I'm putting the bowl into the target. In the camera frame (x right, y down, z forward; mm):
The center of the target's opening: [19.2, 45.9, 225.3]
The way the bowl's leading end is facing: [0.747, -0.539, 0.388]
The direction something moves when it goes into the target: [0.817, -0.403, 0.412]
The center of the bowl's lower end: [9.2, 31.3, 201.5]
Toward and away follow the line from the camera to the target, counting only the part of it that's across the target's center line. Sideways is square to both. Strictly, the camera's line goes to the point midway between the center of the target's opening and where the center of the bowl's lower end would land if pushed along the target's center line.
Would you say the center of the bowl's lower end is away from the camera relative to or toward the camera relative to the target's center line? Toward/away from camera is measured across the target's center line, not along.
Toward
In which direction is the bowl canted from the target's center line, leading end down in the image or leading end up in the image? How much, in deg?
8° up
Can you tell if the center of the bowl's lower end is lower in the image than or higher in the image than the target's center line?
Higher
